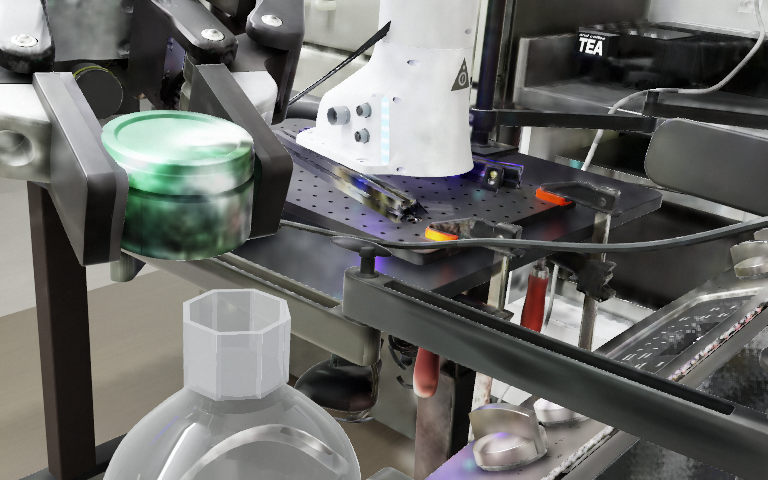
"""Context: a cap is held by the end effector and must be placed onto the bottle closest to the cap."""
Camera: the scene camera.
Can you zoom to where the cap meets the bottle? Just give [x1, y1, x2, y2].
[10, 60, 360, 410]
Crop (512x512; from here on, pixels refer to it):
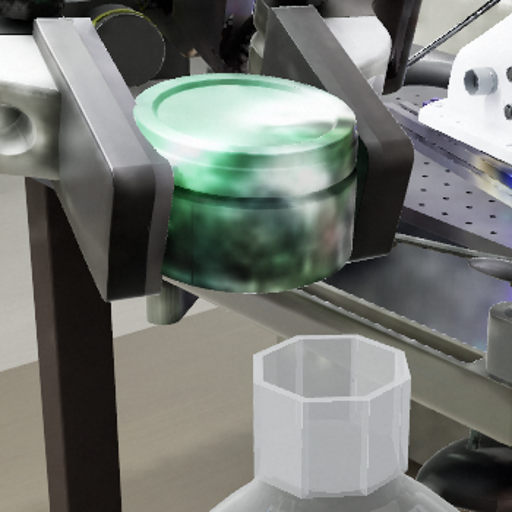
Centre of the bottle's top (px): (331, 366)
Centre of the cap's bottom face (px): (243, 241)
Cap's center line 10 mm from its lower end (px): (245, 177)
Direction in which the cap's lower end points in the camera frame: [-0.14, 0.88, 0.45]
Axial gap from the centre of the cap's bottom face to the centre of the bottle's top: 22.7 mm
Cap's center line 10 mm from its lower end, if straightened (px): (242, 174)
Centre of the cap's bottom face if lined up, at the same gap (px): (332, 227)
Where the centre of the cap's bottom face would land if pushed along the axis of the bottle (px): (245, 385)
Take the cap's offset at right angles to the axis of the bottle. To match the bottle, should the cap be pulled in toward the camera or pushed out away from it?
Pushed out
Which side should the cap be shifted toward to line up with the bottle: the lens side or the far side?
the far side
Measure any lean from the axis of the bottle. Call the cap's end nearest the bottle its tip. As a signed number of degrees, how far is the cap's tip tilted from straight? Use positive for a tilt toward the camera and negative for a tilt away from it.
-7°
